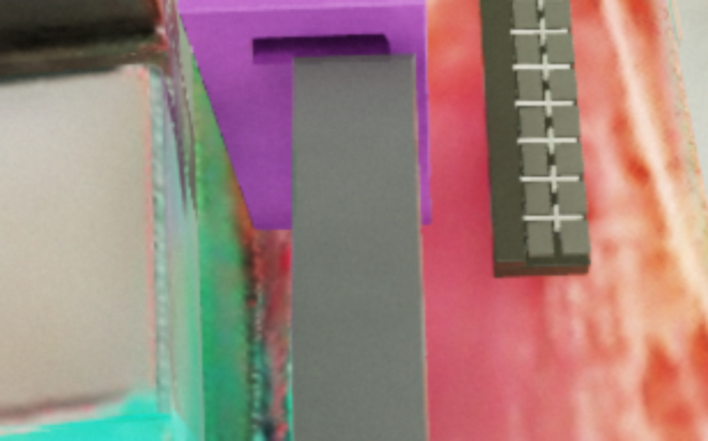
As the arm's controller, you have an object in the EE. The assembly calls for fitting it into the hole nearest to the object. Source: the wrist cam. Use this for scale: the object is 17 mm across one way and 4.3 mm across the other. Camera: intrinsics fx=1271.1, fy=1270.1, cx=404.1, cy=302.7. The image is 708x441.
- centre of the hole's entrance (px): (319, 49)
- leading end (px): (353, 58)
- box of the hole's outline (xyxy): [247, 33, 390, 64]
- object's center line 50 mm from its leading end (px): (359, 404)
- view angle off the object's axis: 58°
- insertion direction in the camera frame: [-0.02, -0.94, 0.35]
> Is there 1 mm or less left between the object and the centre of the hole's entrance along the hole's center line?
yes
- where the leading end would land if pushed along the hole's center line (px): (353, 55)
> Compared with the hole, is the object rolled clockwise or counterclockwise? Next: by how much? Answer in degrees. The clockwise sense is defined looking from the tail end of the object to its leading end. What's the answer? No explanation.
clockwise, 1°
